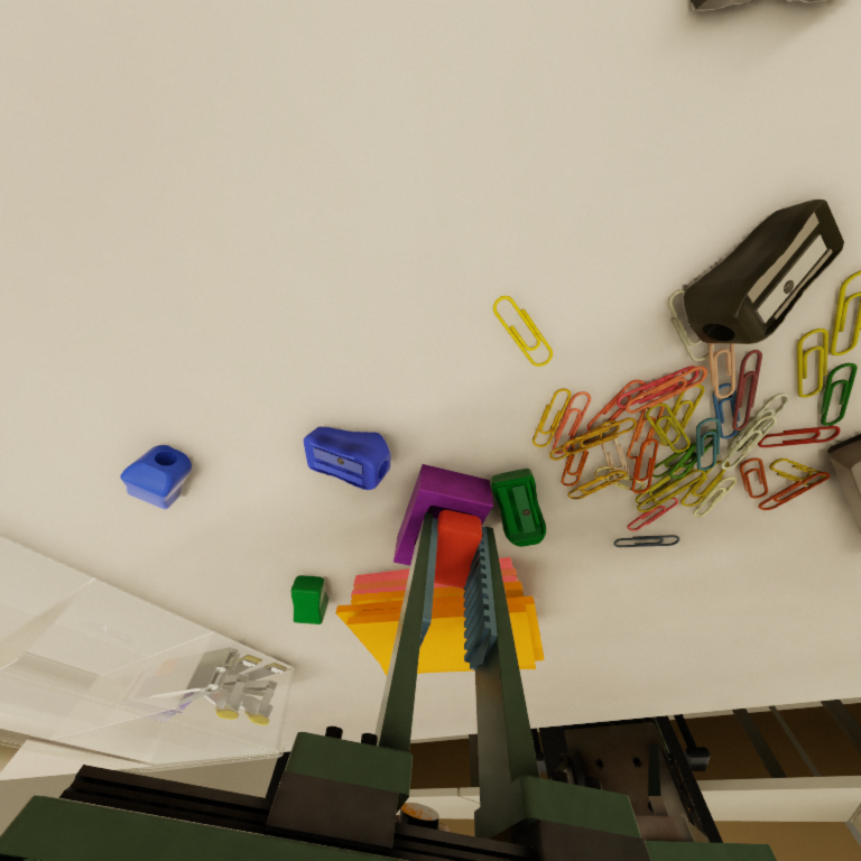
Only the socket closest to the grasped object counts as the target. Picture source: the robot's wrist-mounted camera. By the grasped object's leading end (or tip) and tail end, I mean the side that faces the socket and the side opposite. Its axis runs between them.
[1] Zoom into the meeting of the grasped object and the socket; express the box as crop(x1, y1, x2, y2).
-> crop(360, 460, 500, 600)
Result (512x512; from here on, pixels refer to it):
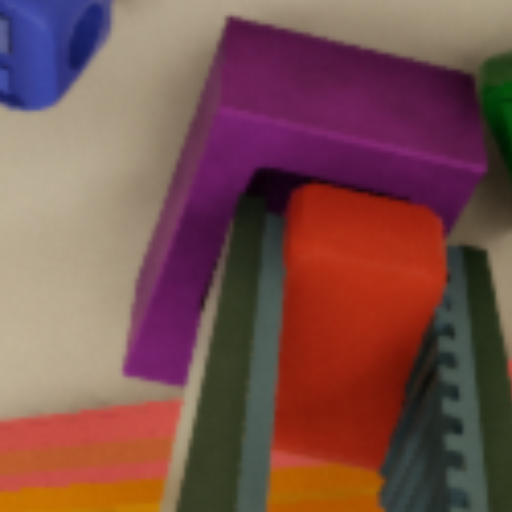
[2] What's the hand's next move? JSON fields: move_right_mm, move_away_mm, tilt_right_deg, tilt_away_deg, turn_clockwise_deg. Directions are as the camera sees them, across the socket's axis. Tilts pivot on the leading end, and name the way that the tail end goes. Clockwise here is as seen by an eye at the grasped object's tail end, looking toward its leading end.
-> {"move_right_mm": -5.0, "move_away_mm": -0.2, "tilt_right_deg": 1, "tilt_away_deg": 3, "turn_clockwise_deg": 3}
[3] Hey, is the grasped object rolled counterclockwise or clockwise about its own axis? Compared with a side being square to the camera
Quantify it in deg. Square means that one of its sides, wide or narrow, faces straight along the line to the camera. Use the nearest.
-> 14° clockwise
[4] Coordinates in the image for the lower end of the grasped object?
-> (334, 285)
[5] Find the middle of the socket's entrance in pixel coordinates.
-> (296, 270)
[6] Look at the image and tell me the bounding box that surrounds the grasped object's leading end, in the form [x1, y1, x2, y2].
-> [245, 180, 436, 371]
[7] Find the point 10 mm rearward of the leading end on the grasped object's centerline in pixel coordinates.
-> (333, 351)
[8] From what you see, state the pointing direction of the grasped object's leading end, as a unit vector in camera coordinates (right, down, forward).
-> [0.07, -0.52, 0.85]
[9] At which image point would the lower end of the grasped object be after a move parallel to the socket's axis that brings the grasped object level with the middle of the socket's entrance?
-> (334, 272)
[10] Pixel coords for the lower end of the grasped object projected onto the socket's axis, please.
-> (296, 283)
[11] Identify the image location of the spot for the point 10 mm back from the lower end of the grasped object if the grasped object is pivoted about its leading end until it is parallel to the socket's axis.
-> (334, 354)
